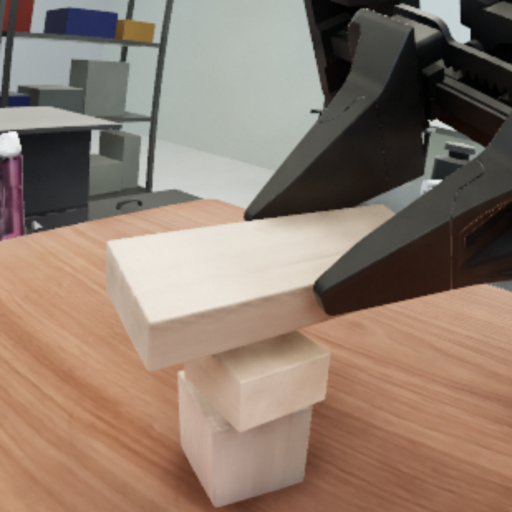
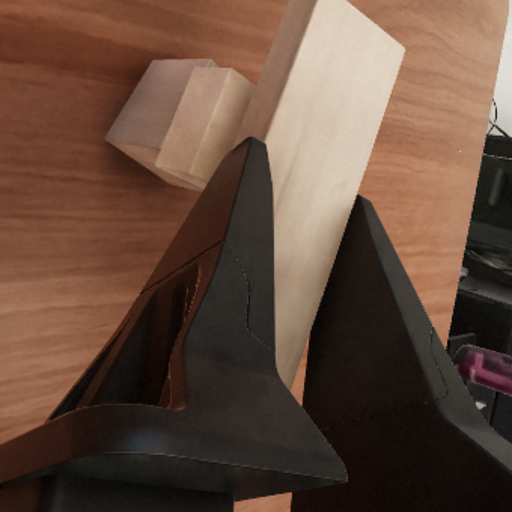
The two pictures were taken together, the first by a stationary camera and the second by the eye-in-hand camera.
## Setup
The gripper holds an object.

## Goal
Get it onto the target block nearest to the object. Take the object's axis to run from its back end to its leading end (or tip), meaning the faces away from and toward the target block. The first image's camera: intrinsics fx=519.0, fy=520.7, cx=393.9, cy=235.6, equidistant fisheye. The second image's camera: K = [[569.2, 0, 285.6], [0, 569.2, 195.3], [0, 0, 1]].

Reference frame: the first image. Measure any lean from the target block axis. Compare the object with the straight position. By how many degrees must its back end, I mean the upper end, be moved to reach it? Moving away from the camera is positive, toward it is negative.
+13°
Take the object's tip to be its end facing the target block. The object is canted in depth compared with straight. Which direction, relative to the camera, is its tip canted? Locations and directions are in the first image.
Away from the camera
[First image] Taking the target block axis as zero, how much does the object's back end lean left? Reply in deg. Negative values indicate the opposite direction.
-6
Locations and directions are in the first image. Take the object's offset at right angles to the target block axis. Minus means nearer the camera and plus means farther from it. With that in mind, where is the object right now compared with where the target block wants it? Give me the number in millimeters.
+7.4 mm
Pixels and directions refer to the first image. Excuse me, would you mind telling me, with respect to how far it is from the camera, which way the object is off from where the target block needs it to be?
Too far from the camera
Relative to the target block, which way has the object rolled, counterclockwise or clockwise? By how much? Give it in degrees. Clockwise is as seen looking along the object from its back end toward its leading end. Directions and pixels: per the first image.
clockwise, 1°
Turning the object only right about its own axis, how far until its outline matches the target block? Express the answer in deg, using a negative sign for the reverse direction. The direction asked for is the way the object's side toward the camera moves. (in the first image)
1
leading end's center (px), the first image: [284, 291]
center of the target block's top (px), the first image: [255, 340]
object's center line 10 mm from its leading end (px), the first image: [291, 261]
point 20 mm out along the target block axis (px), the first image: [261, 269]
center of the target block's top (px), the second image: [250, 143]
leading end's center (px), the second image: [272, 187]
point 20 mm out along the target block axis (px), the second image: [307, 153]
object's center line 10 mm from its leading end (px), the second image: [296, 189]
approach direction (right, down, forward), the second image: [-0.71, -0.18, 0.68]
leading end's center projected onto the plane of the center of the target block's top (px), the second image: [242, 180]
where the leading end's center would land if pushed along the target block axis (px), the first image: [280, 329]
